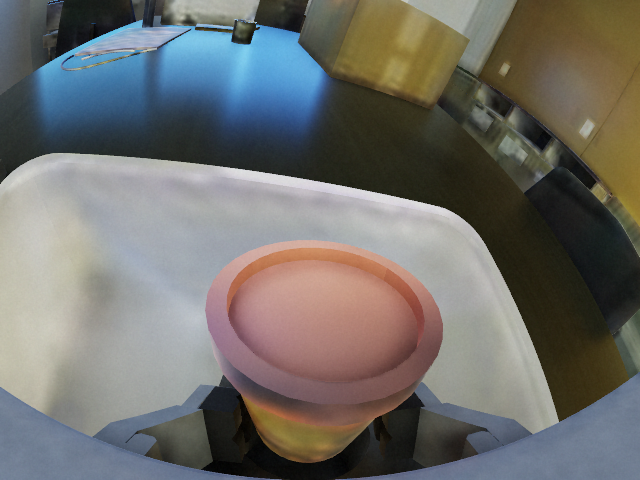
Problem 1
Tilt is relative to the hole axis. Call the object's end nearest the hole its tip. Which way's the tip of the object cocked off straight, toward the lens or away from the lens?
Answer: Away

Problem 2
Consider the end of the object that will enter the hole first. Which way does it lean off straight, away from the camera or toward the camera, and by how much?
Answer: Away from the camera, 18°
